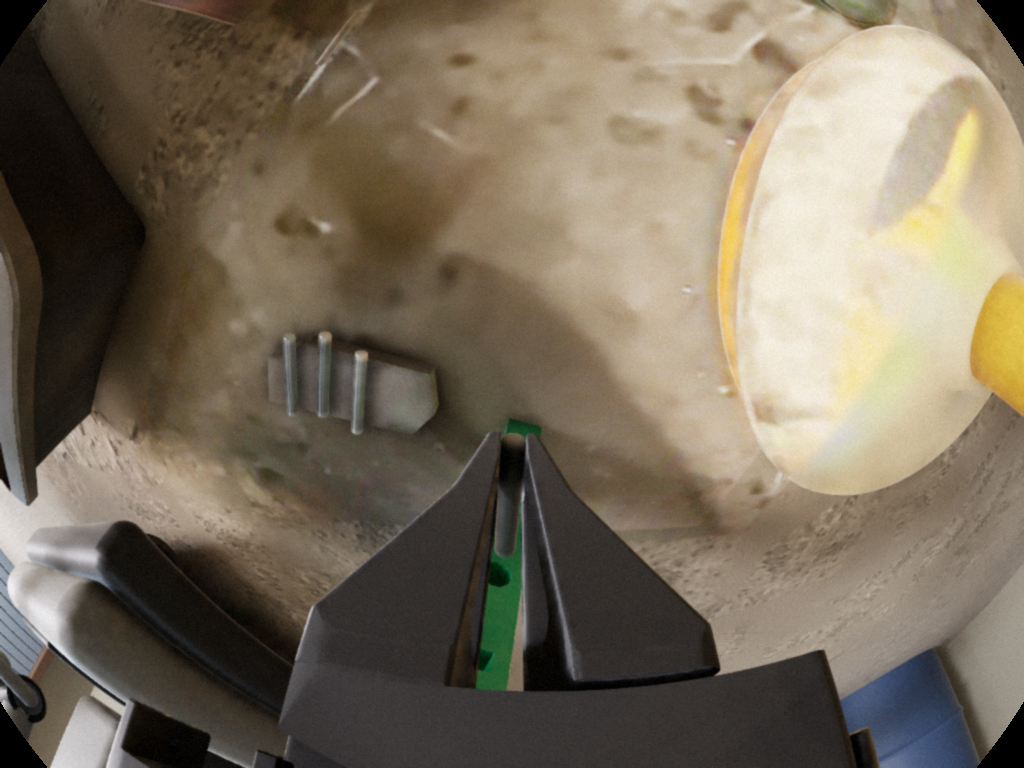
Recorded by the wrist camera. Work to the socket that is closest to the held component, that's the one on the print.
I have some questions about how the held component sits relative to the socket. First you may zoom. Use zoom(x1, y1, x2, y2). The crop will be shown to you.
zoom(450, 480, 590, 620)
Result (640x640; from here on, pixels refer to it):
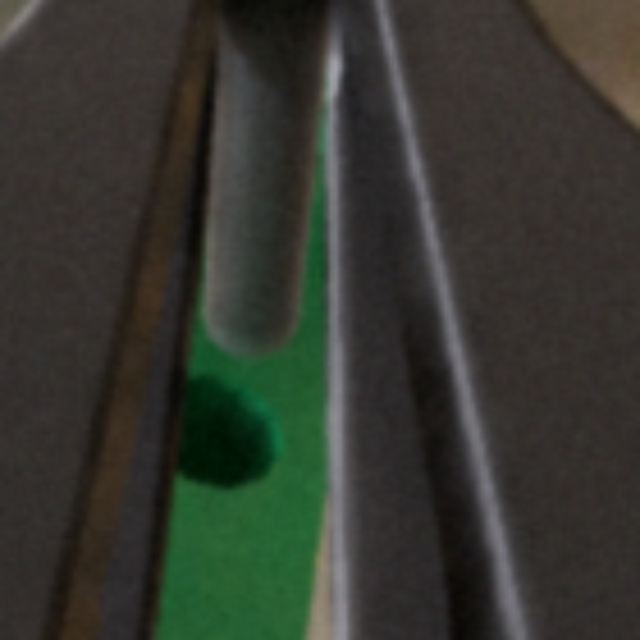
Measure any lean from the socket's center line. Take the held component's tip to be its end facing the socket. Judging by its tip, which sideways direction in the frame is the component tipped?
Right
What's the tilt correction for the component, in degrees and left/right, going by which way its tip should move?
9.0° left
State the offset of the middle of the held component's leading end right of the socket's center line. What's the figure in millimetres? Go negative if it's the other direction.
-1
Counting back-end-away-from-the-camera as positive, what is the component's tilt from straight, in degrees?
-5.9 degrees
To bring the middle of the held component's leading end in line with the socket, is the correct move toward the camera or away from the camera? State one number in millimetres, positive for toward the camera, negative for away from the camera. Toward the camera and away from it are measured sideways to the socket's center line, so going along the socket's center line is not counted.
0
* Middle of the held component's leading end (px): (250, 329)
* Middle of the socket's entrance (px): (216, 430)
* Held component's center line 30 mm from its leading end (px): (270, 83)
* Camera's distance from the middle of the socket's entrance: 16.5 cm
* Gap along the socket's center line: 15 mm
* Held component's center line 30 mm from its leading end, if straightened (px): (349, 73)
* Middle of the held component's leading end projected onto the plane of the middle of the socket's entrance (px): (209, 431)
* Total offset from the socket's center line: 1 mm
